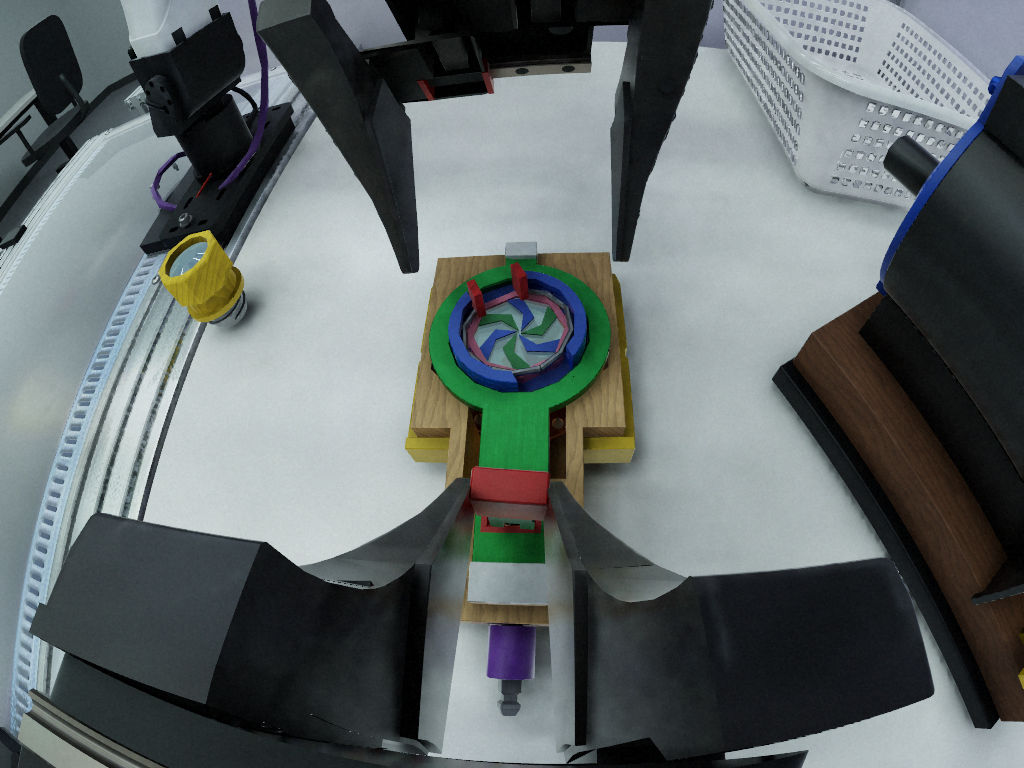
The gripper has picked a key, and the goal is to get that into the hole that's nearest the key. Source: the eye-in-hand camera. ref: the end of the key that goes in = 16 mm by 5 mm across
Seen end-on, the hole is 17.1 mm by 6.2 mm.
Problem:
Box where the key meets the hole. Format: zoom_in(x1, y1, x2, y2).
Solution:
zoom_in(480, 460, 580, 560)
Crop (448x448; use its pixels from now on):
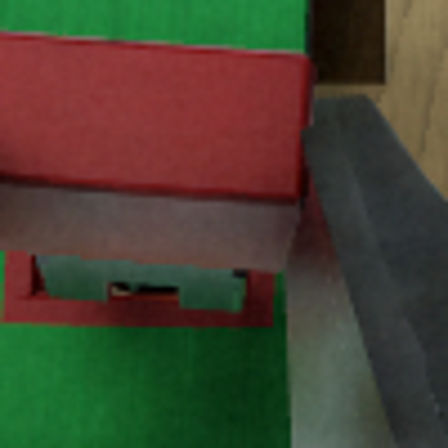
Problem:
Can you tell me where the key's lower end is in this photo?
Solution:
[147, 285]
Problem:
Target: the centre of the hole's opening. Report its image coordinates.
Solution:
[139, 258]
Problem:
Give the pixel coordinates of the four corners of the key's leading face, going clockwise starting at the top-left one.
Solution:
[63, 258], [235, 271], [232, 311], [59, 297]
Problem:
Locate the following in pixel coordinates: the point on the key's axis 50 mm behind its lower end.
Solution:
[133, 123]
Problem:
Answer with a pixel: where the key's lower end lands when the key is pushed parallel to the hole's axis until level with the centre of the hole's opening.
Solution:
[150, 292]
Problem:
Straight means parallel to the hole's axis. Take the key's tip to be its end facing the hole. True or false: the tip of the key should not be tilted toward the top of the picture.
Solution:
True
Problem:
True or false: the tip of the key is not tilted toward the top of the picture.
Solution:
False
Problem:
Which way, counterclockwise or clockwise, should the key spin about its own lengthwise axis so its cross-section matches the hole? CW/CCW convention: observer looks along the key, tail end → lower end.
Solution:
Counterclockwise
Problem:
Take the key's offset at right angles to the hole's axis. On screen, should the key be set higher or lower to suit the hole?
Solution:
higher
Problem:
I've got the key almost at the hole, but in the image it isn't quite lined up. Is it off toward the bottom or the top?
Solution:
bottom
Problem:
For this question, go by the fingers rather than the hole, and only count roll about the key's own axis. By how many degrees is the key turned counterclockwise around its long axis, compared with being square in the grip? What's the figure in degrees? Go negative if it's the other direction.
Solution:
-2.1
